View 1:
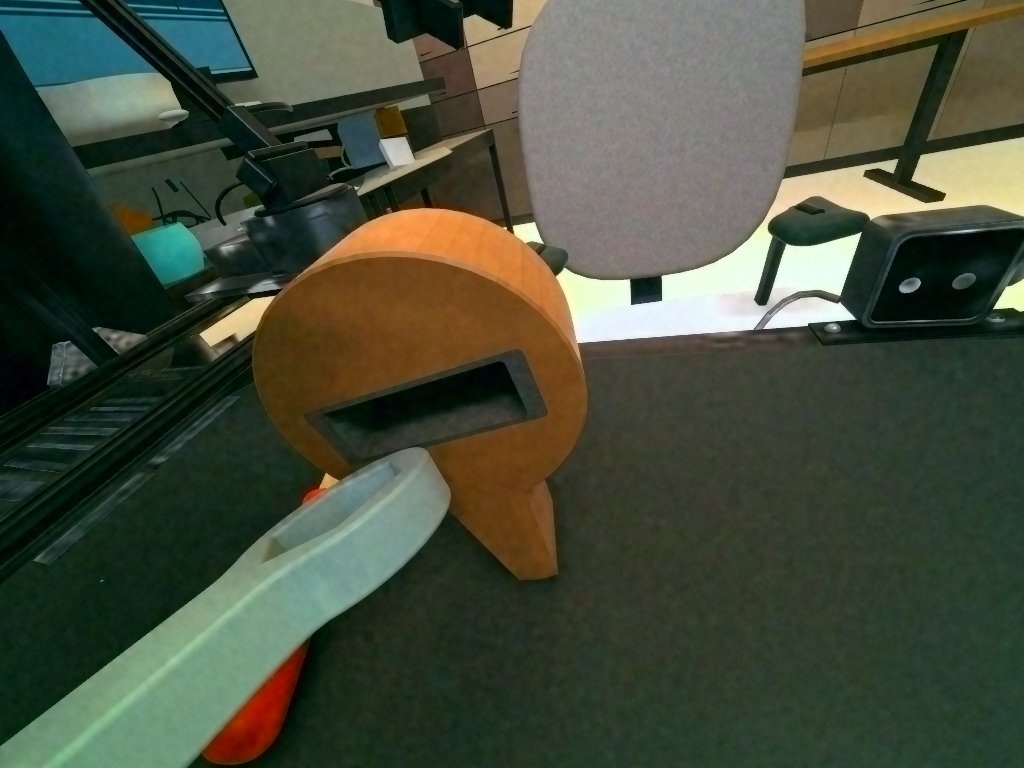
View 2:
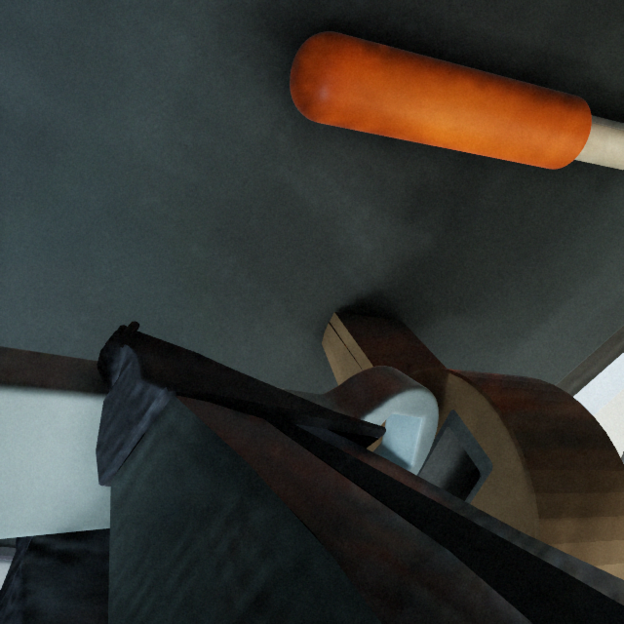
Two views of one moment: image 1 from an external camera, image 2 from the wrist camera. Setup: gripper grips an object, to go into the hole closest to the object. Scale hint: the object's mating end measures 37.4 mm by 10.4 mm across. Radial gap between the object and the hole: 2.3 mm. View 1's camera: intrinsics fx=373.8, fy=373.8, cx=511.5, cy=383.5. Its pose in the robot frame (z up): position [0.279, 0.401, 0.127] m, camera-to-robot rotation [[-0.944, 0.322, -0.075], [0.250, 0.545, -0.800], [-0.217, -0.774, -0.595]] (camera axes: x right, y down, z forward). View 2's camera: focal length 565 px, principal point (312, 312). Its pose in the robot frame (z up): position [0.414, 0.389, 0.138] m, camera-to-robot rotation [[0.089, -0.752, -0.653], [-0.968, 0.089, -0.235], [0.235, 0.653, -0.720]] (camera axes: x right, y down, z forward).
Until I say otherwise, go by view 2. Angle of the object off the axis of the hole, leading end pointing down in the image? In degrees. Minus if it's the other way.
-2

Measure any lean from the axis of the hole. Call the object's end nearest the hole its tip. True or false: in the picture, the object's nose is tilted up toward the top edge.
True

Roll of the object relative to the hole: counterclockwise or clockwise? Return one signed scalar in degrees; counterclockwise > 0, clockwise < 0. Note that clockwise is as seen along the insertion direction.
13

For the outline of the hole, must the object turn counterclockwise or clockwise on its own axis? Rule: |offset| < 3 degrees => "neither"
Clockwise

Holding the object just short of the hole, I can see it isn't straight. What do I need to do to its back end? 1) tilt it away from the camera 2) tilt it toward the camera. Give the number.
1

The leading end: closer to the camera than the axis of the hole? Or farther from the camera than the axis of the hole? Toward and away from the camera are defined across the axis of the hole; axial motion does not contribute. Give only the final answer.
Farther

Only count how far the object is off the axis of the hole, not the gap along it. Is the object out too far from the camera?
Yes

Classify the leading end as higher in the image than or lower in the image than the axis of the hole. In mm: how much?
Higher, 14 mm

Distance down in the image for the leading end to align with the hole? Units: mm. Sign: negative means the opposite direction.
14
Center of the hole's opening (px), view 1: (424, 415)
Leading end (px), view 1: (414, 467)
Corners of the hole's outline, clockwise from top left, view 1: (321, 414), (503, 359), (529, 415), (361, 458)
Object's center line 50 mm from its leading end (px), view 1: (148, 705)
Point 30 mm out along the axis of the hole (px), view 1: (382, 550)
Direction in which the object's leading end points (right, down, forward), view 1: [0.43, -0.39, 0.82]
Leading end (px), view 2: (408, 451)
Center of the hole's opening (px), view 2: (425, 512)
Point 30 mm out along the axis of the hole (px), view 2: (312, 514)
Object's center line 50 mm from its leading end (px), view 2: (272, 449)
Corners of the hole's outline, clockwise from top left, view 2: (448, 424), (481, 474), (403, 594), (380, 541)
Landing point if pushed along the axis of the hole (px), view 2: (418, 451)
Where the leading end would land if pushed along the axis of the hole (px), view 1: (417, 457)
